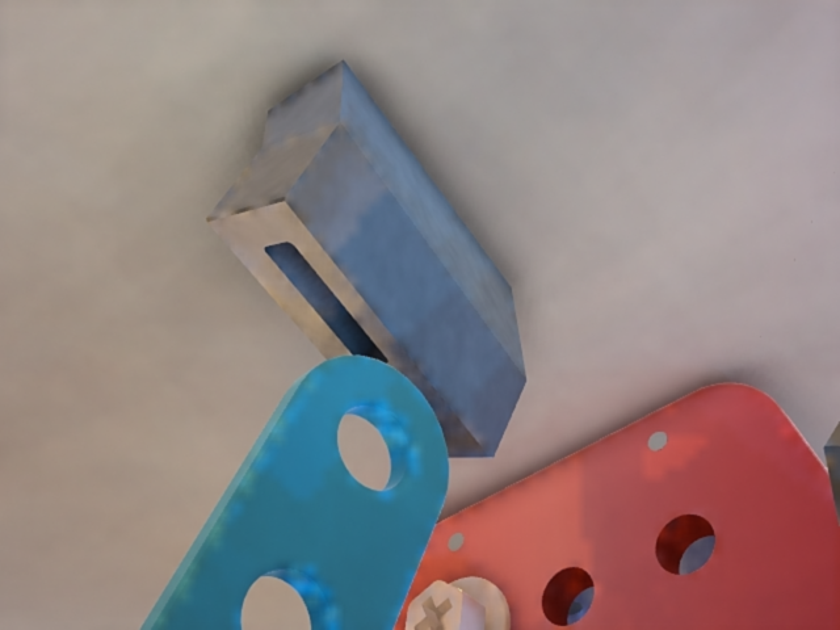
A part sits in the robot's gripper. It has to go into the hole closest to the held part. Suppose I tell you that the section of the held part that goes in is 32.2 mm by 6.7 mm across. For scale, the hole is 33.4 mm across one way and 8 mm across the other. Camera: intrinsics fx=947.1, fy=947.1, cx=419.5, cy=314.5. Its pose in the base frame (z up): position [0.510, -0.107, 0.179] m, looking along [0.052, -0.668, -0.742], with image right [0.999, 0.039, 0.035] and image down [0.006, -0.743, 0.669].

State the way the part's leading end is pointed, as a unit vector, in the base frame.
[0.36, 0.03, -0.93]
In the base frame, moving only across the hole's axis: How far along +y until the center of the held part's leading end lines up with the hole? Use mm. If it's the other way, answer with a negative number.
6.0
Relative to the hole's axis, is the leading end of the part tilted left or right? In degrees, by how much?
0 degrees
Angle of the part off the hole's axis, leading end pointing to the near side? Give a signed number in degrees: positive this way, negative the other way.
-9
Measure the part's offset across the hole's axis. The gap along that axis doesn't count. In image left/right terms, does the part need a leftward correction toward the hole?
Yes
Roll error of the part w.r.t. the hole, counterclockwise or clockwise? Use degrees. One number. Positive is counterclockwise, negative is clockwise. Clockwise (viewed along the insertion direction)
16
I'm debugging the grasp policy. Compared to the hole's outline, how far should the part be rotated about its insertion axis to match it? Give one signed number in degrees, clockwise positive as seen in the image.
16°
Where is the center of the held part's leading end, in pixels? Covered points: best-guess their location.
(399, 383)
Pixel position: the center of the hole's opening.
(328, 307)
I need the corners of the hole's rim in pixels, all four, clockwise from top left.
(261, 247), (290, 240), (390, 363), (361, 365)
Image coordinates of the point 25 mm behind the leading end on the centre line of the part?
(347, 485)
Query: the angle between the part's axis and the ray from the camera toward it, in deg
50
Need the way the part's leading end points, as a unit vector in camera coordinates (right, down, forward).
[0.33, -0.64, 0.69]
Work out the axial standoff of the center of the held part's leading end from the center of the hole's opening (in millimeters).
7.4
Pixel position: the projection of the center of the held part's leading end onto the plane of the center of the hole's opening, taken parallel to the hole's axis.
(414, 354)
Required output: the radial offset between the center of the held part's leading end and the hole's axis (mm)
18.9
